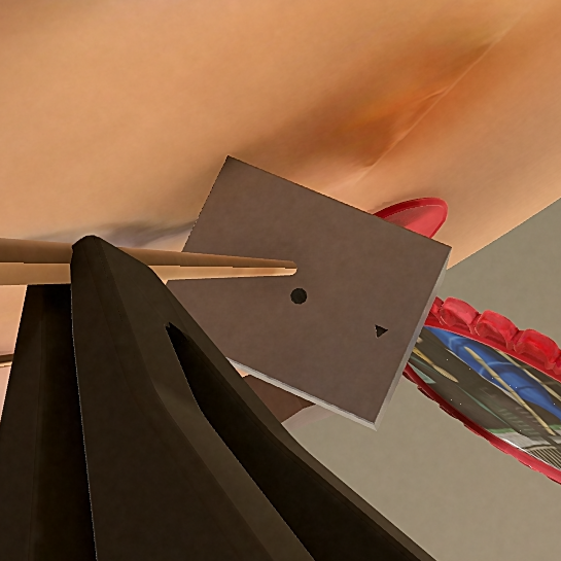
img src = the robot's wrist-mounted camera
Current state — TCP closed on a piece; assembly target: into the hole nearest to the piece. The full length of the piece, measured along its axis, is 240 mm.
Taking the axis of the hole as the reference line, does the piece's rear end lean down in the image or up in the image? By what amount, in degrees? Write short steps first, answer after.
Leading end at (290, 267)
50 mm back along its center line: (237, 266)
If it were straight, that would be at (260, 213)
The difference has a component of 51.0 px down in the image
At about 4.42 px/mm, that's 51.0 / 4.42 = 11.5 mm
Its rear end leans asin(11.5 / 50) = 13° that way, so its leading end points up in the image
Answer: down, 13°
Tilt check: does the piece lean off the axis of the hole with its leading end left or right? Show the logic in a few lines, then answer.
Leading end at (290, 267)
50 mm back along its center line: (237, 266)
If it were straight, that would be at (260, 213)
The difference has a component of 24.0 px left
At about 4.51 px/mm, that's 24.0 / 4.51 = 5.3 mm
Its rear end leans asin(5.3 / 50) = 6° that way, so its leading end points right
Answer: right
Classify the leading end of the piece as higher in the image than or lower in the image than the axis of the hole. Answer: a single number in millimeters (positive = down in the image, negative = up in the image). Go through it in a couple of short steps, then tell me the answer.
Leading end at (290, 267), hole at (298, 296)
Gap along the axis ≈ 24.9 mm
Pushed straight in, it lands at (300, 287)
Its miss has a component of 9.0 px up in the image
Scale that way ≈ 3.16 px/mm
Offset = 9.0 / 3.16 = 2.8 mm
Answer: -2.8
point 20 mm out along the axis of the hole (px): (290, 281)
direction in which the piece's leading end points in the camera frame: [0.18, -0.08, 0.98]
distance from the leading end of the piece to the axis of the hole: 2.9 mm
